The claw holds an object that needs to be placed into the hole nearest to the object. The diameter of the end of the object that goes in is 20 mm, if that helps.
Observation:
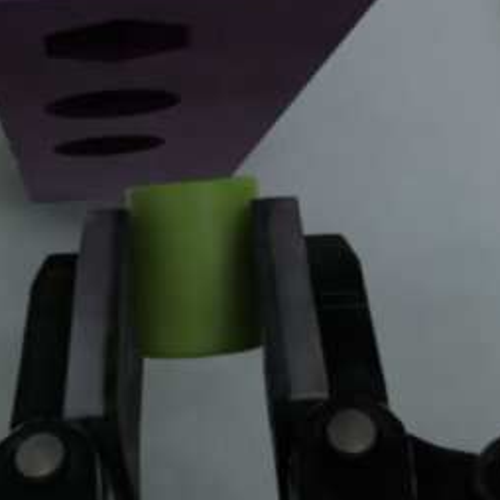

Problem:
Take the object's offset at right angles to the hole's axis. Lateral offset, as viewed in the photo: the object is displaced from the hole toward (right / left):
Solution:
Right

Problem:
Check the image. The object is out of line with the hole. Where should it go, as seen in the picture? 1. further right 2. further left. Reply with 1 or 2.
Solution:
2

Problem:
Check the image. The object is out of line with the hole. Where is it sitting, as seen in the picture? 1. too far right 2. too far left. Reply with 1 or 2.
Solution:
1

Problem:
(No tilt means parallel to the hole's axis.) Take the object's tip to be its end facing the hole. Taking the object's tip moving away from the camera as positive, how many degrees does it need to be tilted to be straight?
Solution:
6°

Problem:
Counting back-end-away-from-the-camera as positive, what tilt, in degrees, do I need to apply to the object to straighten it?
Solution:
-6 degrees
